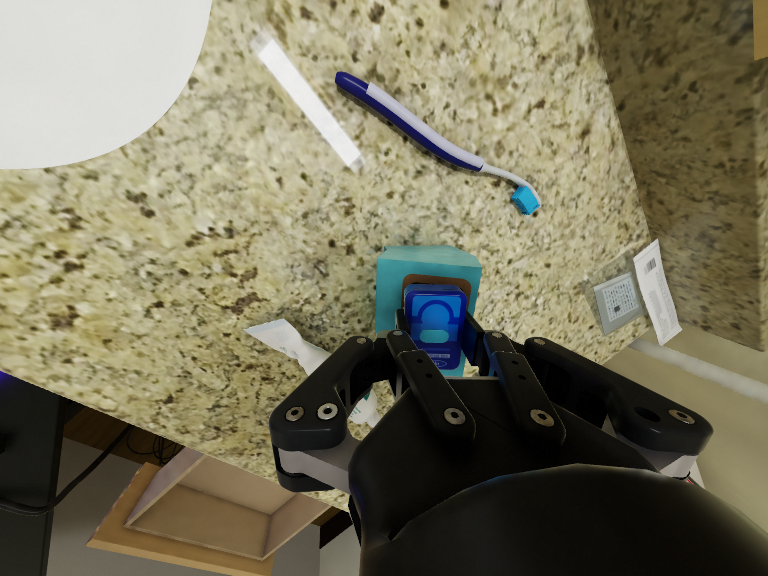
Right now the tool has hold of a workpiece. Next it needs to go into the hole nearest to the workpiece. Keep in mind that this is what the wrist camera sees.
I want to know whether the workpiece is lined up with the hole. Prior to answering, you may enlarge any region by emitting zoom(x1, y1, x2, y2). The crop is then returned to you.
zoom(360, 250, 490, 380)
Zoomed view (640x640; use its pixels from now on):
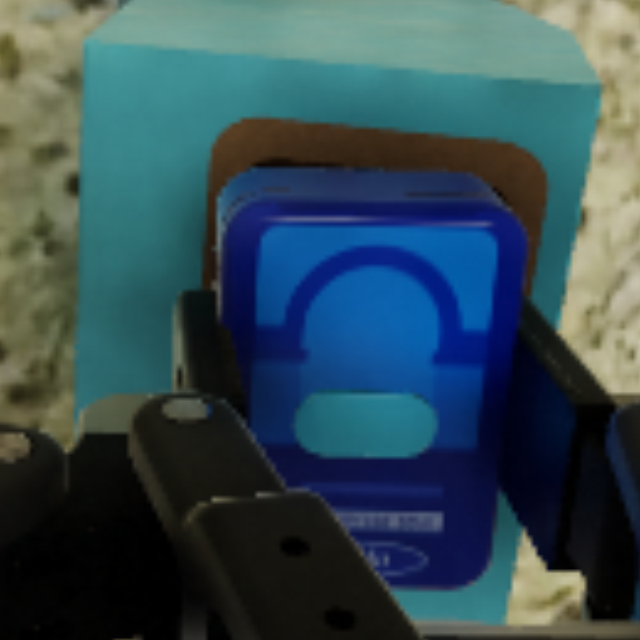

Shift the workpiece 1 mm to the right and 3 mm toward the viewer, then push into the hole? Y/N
No. That move goes the wrong way. Swing the workpiece's tail end 11° to the left and 3° away from the viewer, pivoting on its leading end. Move the workpiece 1 mm to the right and 3 mm away from the viewer. Then push it straight in.

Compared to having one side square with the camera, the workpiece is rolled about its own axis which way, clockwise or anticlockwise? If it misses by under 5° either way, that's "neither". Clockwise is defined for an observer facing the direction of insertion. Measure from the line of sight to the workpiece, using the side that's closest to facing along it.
clockwise

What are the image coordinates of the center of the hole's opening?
(354, 345)

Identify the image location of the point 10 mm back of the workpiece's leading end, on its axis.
(354, 381)

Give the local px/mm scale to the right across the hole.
6.7

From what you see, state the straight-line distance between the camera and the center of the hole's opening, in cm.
18.3 cm

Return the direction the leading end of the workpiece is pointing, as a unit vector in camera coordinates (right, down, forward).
[0.04, -0.29, 0.96]

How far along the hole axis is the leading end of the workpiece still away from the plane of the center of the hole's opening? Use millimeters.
7 mm

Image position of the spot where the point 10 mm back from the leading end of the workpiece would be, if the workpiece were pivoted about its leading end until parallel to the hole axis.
(340, 384)

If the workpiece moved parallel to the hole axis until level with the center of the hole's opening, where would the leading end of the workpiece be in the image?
(346, 328)

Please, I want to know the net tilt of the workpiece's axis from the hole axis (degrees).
12
